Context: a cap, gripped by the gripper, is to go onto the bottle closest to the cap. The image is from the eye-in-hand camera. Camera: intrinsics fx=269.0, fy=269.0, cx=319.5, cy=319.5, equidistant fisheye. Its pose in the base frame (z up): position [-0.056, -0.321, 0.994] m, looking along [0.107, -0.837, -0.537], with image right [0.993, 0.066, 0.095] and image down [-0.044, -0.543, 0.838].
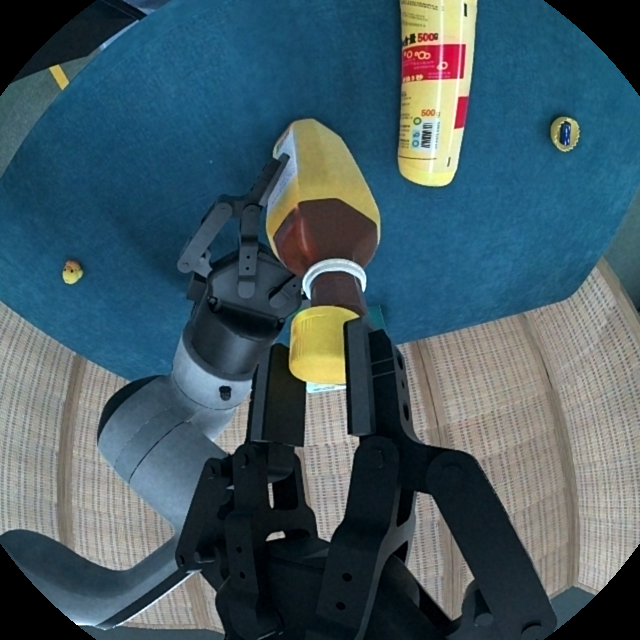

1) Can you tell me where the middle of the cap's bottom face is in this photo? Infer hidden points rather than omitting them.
(328, 326)

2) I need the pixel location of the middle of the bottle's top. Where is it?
(340, 318)

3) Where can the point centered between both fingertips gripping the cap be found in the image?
(322, 358)

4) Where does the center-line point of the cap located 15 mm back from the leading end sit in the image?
(328, 360)

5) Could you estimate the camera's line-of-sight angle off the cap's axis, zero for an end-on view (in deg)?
58°

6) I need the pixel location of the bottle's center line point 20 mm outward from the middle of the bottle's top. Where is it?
(347, 360)

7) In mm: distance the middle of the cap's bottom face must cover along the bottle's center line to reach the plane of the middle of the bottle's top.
6.9 mm

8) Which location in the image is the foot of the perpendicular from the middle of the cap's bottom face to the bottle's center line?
(343, 332)

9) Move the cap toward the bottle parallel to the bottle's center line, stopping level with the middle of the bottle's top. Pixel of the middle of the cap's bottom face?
(326, 312)

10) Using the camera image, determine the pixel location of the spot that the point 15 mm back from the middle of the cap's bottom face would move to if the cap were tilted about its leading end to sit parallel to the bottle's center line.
(333, 360)

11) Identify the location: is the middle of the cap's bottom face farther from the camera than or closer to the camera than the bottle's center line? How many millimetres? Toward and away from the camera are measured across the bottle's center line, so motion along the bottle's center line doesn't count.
closer, 6.2 mm

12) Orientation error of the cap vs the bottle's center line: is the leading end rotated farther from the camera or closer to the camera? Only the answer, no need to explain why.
farther

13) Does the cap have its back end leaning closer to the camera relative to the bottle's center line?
yes

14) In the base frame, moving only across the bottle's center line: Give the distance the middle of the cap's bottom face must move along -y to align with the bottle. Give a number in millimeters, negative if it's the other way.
+5.0

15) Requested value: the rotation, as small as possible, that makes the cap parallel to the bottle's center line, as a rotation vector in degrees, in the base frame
[1, 6, 0]

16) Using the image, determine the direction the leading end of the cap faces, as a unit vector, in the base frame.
[0.10, -0.01, -0.99]

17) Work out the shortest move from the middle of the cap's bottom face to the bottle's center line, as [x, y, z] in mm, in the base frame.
[6.6, -5.0, 0.0]

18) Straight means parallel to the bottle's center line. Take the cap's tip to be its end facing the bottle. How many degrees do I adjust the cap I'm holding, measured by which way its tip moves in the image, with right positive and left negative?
-6°

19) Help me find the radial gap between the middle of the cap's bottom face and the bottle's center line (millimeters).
8.3 mm
